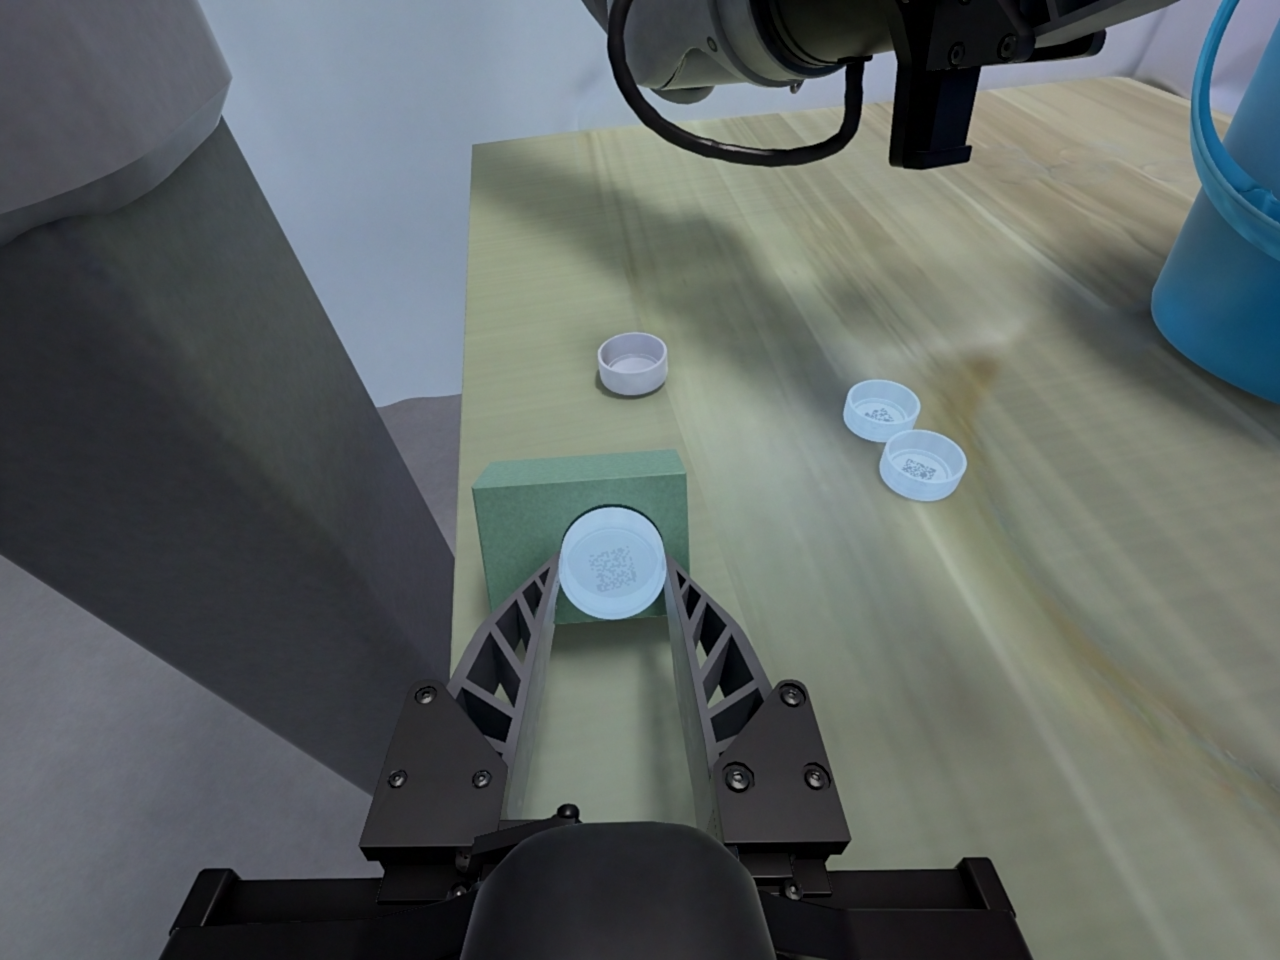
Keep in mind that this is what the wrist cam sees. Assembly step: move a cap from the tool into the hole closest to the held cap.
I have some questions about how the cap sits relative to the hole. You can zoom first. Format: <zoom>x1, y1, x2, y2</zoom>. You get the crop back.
<zoom>520, 460, 710, 650</zoom>
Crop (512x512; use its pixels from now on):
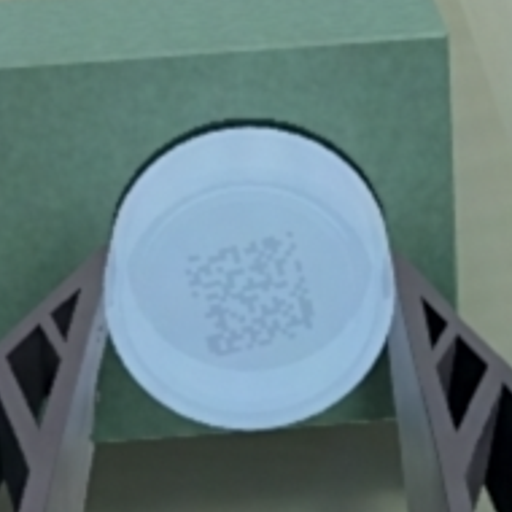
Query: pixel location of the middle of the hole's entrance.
(249, 249)
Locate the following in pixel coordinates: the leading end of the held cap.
(250, 257)
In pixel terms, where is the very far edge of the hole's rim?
(250, 374)
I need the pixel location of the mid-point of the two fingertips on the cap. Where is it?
(250, 261)
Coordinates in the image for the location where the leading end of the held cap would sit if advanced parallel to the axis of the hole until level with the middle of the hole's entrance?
(249, 250)
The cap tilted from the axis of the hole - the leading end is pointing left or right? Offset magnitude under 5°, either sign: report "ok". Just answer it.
ok
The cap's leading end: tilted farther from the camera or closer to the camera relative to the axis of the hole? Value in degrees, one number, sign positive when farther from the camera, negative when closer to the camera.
1
